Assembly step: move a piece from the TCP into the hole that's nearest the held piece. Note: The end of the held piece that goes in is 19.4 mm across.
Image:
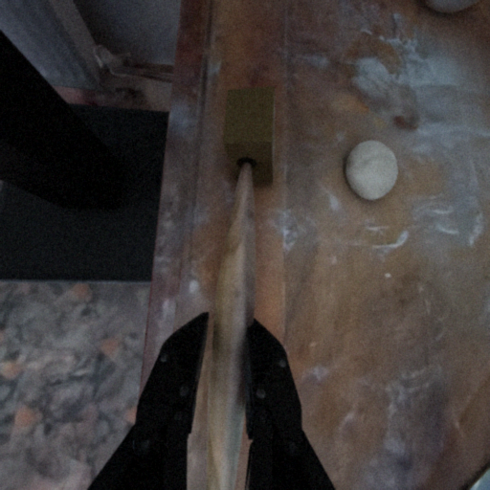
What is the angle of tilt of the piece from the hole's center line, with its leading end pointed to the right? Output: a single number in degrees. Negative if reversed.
0

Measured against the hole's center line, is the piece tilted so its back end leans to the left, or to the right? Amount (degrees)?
0°

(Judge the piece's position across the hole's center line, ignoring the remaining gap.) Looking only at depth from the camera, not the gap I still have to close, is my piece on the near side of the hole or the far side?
It's on the near side.

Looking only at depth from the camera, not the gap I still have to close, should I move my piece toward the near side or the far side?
Toward the far side.

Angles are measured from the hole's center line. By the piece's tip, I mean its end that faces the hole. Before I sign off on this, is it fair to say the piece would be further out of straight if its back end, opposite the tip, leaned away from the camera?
No

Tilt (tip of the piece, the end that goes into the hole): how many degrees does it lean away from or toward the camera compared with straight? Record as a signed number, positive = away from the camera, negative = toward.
3°
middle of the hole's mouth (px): [246, 163]
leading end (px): [246, 163]
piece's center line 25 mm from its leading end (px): [244, 186]
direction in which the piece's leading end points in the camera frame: [0.07, -0.97, 0.23]
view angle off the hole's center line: 58°
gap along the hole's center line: 2.0 mm
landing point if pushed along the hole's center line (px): [246, 162]
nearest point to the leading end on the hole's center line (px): [246, 165]
